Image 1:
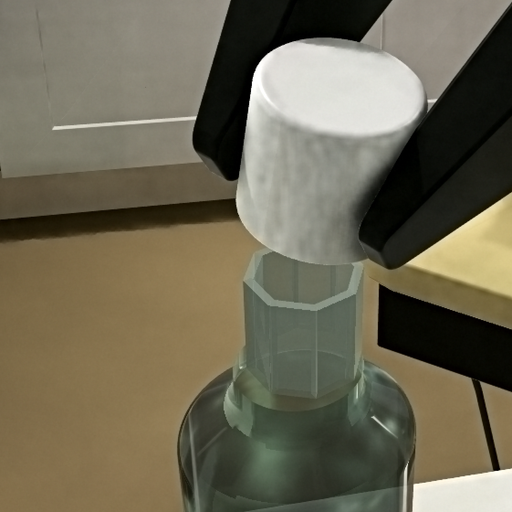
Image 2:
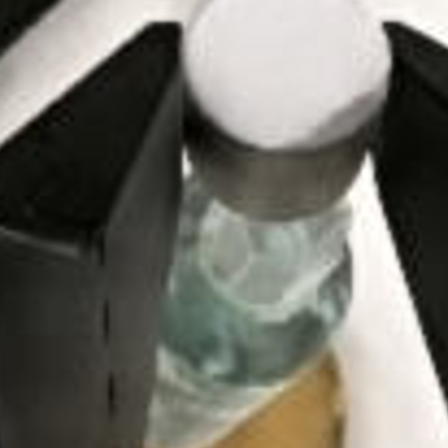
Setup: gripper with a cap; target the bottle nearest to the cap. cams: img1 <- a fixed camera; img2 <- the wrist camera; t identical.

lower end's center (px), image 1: [320, 208]
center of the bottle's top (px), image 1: [304, 272]
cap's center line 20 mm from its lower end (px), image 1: [341, 91]
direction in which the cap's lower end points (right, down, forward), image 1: [-0.23, 0.75, 0.62]
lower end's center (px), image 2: [274, 133]
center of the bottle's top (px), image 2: [292, 211]
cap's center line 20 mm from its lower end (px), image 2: [285, 56]
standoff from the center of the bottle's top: 16.7 mm
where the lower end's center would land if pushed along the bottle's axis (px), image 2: [248, 180]
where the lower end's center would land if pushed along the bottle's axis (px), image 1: [320, 302]

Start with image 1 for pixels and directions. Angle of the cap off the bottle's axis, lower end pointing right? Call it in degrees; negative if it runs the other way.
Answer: -7

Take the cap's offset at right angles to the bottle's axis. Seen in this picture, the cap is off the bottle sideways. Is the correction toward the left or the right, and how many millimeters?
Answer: Toward the left, 2.4 mm

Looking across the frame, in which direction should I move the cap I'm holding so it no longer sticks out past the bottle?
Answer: To the left.

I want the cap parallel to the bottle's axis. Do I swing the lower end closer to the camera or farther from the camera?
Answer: closer

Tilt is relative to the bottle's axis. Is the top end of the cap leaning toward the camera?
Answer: Yes

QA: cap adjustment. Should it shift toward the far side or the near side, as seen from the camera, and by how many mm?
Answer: Far side, 7.0 mm

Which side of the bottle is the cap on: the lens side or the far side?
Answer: the lens side
